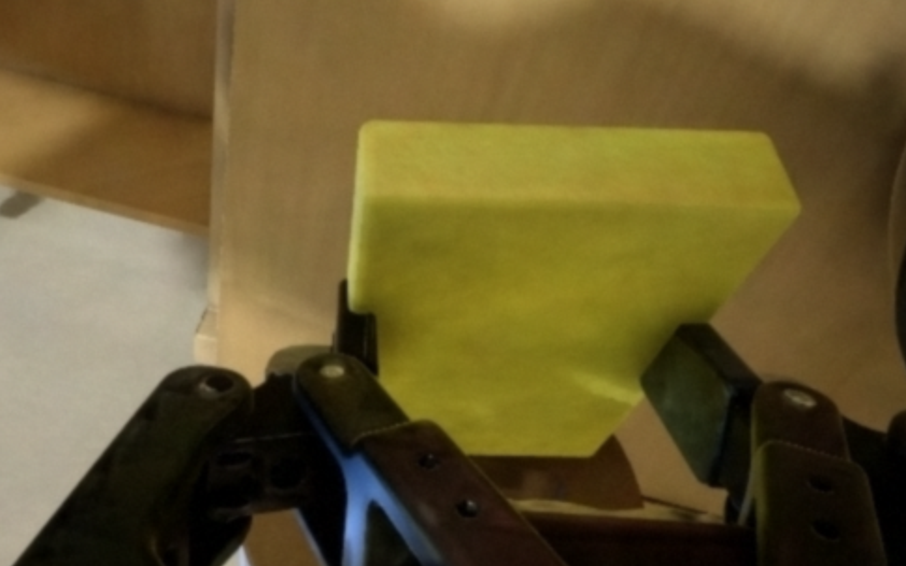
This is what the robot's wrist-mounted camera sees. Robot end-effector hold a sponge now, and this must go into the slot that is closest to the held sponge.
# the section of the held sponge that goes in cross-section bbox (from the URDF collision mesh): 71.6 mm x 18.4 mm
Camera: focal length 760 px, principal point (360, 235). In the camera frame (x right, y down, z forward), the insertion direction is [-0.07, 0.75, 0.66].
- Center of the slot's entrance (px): (441, 479)
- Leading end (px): (463, 426)
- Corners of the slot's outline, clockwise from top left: (327, 427), (565, 476), (566, 536), (312, 482)
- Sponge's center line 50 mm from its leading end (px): (499, 342)
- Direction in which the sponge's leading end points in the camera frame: [-0.05, 0.59, 0.81]
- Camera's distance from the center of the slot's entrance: 23.3 cm
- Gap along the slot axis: 0.0169 m
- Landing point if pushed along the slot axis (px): (454, 459)

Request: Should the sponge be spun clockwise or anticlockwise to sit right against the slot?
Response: clockwise

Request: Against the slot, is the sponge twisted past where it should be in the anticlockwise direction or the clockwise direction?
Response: anticlockwise

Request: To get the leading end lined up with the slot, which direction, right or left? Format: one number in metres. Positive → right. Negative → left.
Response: -0.0024

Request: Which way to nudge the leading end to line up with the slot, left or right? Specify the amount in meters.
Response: Left, 0.0024 m

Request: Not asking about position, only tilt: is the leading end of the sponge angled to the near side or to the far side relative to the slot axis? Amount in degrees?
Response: Far side, 12.1 degrees

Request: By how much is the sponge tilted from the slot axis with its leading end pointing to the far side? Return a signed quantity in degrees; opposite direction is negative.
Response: 12.1

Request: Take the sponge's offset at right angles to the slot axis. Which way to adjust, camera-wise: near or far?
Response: Near.

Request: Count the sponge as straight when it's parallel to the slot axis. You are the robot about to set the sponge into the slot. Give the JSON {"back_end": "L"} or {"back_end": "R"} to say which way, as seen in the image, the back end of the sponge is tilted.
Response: {"back_end": "R"}

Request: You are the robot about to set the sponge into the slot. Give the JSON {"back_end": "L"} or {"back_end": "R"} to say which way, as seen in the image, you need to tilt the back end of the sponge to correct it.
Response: {"back_end": "L"}
